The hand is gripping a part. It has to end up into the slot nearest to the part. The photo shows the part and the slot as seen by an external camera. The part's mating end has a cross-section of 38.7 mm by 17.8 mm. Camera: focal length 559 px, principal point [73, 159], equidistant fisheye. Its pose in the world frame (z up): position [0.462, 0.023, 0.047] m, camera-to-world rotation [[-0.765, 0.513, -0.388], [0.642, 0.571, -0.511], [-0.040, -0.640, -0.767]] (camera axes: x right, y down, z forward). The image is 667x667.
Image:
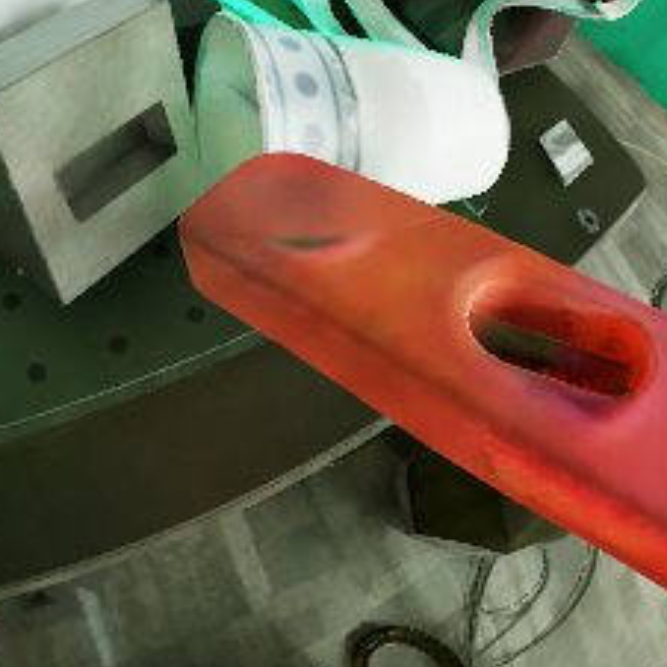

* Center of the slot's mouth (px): [120, 161]
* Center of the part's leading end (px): [222, 207]
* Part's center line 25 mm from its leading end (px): [315, 254]
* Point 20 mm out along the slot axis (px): [174, 187]
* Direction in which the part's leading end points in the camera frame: [-0.58, -0.33, 0.75]
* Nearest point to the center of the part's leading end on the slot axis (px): [221, 209]
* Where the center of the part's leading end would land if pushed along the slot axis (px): [121, 159]
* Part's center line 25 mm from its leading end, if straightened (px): [316, 251]
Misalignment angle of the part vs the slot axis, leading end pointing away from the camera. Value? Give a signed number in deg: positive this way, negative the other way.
-0.1
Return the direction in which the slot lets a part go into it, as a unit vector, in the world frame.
[0.00, -0.93, -0.36]
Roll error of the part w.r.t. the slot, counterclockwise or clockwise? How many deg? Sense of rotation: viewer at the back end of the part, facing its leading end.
1.5° clockwise
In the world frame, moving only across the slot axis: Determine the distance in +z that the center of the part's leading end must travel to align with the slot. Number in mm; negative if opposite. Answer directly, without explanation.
0
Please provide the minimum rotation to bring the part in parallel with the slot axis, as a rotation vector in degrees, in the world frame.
[1, 0, 1]
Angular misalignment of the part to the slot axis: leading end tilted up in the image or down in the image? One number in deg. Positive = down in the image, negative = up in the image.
-1.4
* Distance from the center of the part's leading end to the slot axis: 1 mm
